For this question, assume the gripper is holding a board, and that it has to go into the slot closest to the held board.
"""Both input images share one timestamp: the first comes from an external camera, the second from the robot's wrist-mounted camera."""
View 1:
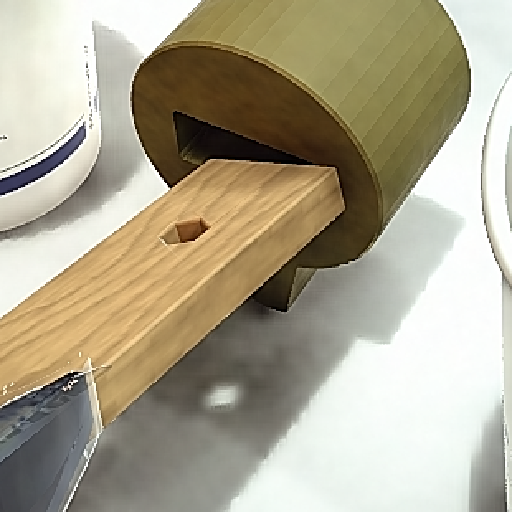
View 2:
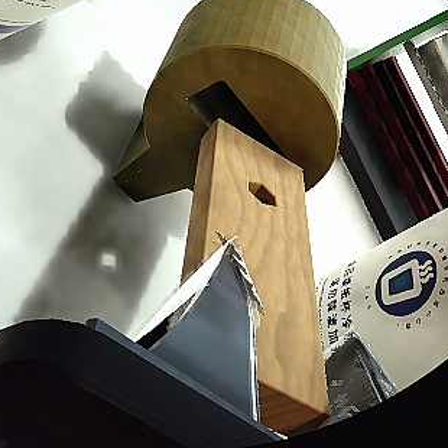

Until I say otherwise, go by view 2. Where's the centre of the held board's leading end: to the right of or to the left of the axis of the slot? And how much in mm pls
4.4 mm right

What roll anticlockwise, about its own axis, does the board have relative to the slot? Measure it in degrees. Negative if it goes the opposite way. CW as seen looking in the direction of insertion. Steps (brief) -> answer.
Across its leading end, its midline runs from (208, 128) to (294, 180)
Matched to the slot, that would run from (221, 116) to (281, 191)
So it's rolled about 20° anticlockwise
Answer: 20

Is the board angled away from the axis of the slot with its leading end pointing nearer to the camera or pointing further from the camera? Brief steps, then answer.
If it were straight, the board would be seen about 39° from end-on
It's seen about 28° from end-on
Its back end leans 39 - 28 = 11° nearer to the camera, so its leading end points further from the camera
Answer: further

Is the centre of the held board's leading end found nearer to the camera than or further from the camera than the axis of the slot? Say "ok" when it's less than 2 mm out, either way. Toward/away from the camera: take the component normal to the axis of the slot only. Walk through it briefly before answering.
View 2: leading end at (252, 154), slot at (239, 133)
View 1: leading end at (276, 182), slot at (248, 162)
Let g be the gap along the axis, d the offset away from view 2's camera, and s the offset to the right in view 2
s ≈ 4.4 mm
In view 2 it looks 4.4 mm out along the axis: 0.61 g + 0.79 d - 0.02 s = 4.4
In view 1 it looks 5.6 mm across the axis (right is positive): 0.95 d + 0.32 s = 5.6
Solving: g = 1.6 mm, d = 4.4 mm
Answer: further

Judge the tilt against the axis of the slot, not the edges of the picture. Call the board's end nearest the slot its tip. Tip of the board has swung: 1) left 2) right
1

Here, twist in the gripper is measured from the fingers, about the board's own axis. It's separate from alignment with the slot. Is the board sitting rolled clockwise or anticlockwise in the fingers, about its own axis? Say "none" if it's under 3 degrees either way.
anticlockwise

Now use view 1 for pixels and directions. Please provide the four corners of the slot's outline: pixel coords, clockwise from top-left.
(172, 109), (326, 167), (327, 217), (179, 157)

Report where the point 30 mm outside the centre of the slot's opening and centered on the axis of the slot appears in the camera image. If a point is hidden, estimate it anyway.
(148, 284)

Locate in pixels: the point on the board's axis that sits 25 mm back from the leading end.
(186, 257)

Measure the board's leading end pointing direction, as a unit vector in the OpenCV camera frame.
[0.63, -0.45, 0.63]

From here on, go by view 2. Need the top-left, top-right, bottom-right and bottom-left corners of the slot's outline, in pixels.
(184, 99), (222, 78), (293, 165), (255, 182)

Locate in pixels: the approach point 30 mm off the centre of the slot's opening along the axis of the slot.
(216, 214)

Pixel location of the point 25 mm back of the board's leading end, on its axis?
(252, 208)

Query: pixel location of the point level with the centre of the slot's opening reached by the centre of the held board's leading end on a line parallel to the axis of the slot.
(253, 151)

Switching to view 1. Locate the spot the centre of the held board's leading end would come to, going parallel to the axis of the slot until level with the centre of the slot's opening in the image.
(281, 176)

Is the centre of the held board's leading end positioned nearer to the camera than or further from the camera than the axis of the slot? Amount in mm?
2.7 mm nearer

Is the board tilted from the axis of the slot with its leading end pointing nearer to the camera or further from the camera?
further
